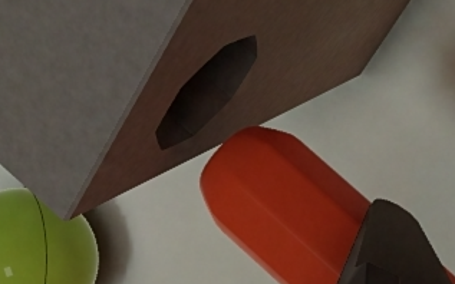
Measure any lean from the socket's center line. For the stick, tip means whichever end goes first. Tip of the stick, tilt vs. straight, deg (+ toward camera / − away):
-4°
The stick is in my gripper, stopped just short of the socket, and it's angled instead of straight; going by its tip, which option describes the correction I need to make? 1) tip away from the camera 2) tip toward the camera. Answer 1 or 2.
2
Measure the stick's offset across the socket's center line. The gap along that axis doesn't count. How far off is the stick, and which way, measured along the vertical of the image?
5.3 mm toward the bottom
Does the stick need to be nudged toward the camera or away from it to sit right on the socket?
Toward it
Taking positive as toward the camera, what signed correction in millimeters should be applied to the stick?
+7.4 mm
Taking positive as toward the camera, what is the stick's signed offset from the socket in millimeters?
-7.4 mm
